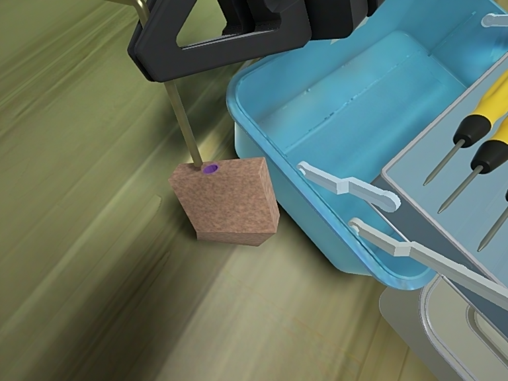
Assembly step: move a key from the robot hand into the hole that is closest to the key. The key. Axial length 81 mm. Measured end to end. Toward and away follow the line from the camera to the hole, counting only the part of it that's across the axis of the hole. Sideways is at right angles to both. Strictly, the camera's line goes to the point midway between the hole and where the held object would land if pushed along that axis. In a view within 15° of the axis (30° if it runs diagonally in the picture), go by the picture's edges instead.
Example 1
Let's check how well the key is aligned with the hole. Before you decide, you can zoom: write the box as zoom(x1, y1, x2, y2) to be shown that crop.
zoom(140, 110, 240, 210)
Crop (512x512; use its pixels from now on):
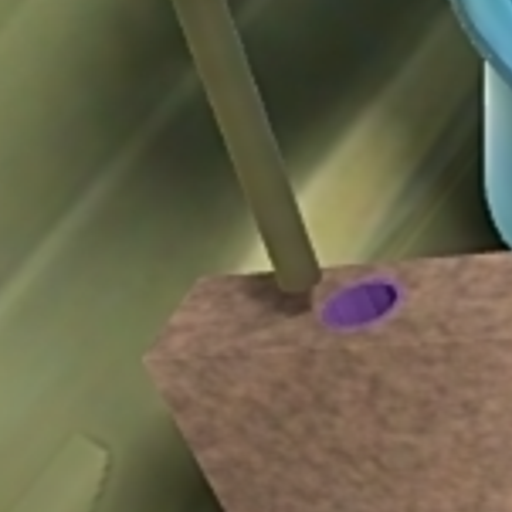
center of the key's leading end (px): (301, 281)
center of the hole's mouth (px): (362, 303)
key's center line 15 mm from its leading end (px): (251, 146)
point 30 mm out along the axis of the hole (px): (250, 31)
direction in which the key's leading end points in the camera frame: [0.20, 0.79, 0.57]
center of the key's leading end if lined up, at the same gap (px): (349, 270)
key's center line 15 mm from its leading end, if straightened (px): (244, 151)
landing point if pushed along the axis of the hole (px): (316, 313)
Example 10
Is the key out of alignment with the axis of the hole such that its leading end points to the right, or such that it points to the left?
left
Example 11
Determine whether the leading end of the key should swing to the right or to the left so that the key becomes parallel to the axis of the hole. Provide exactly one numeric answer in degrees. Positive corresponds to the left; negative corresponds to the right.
-3
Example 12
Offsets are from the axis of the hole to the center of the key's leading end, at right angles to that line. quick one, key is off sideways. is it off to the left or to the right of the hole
to the left
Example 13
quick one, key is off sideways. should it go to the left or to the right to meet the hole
to the right
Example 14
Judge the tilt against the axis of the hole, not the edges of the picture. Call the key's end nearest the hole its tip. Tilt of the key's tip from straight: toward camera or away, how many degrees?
Toward, 2°
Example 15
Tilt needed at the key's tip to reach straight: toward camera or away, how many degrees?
Away, 2°
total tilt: 4 degrees
